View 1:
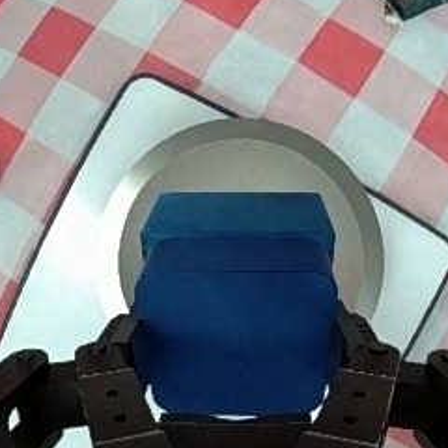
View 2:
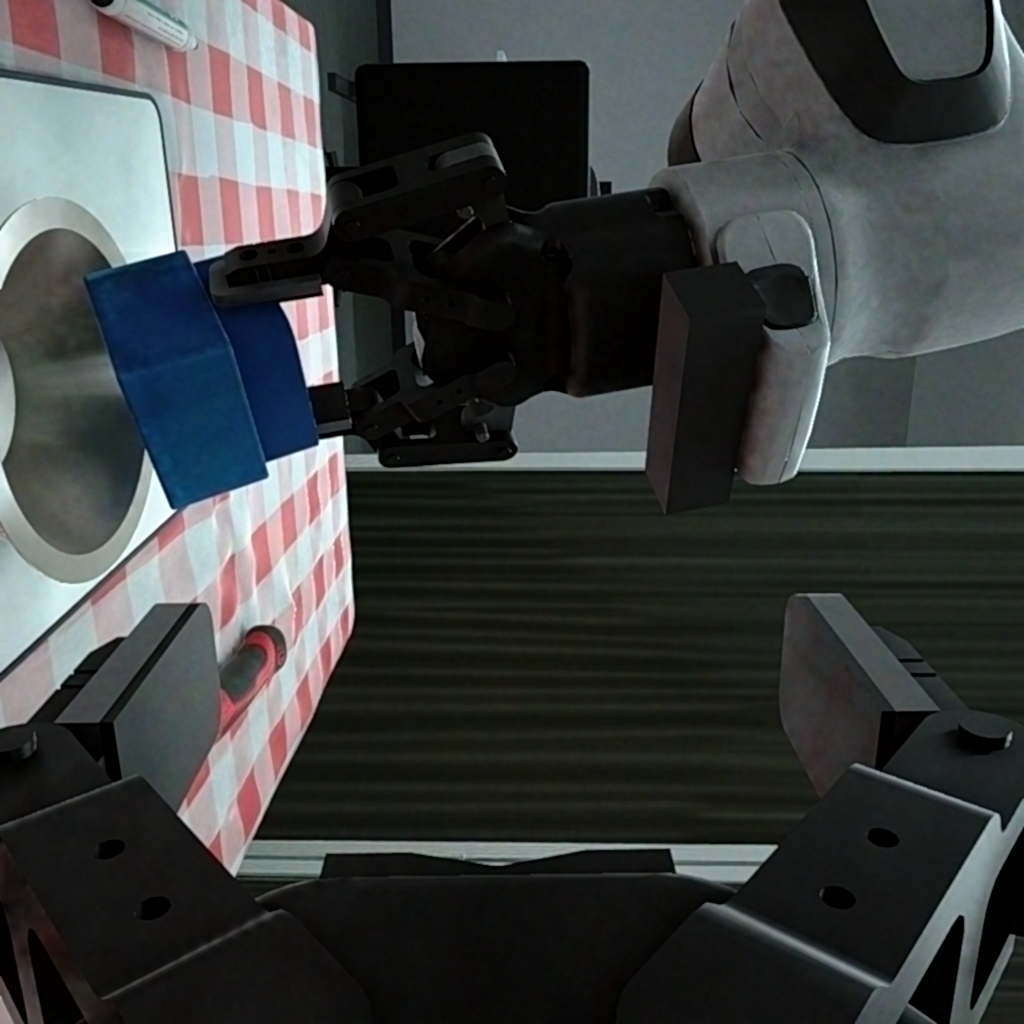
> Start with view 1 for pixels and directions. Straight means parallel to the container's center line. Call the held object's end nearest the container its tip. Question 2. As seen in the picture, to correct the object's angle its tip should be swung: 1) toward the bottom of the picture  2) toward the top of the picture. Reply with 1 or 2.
1

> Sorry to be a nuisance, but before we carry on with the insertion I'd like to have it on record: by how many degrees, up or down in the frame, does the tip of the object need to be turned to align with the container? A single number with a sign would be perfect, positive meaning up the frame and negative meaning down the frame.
-27.8°
